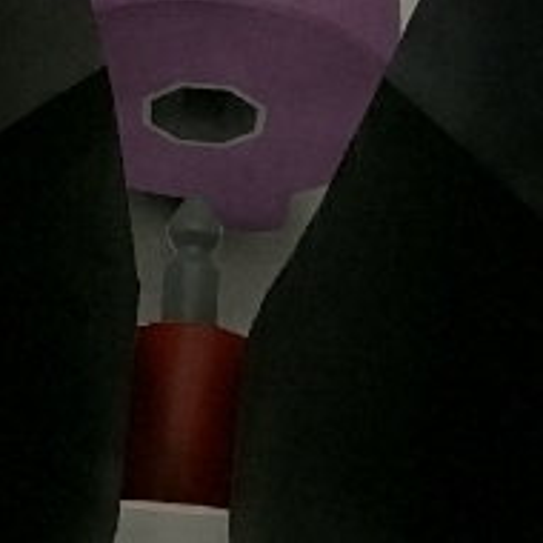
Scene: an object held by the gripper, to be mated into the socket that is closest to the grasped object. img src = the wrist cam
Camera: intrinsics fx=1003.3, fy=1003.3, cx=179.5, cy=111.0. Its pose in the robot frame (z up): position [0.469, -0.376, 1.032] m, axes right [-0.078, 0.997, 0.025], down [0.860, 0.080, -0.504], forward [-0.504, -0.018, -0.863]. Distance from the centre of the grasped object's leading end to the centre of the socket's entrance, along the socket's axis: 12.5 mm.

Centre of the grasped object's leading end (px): (197, 196)
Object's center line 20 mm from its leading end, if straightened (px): (183, 380)
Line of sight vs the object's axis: 69.6°

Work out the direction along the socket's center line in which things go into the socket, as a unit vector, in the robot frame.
[-1.00, 0.00, 0.00]
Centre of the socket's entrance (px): (203, 116)
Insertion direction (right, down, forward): [0.08, -0.86, 0.50]
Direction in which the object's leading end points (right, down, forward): [0.08, -0.90, 0.43]

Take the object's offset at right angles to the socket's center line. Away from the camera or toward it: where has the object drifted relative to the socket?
Toward it

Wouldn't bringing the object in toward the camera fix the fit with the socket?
No

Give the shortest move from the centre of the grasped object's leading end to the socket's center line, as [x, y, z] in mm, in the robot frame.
[0.0, 0.0, -4.3]

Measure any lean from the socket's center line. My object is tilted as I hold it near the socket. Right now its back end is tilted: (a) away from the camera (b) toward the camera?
a
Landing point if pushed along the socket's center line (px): (205, 97)
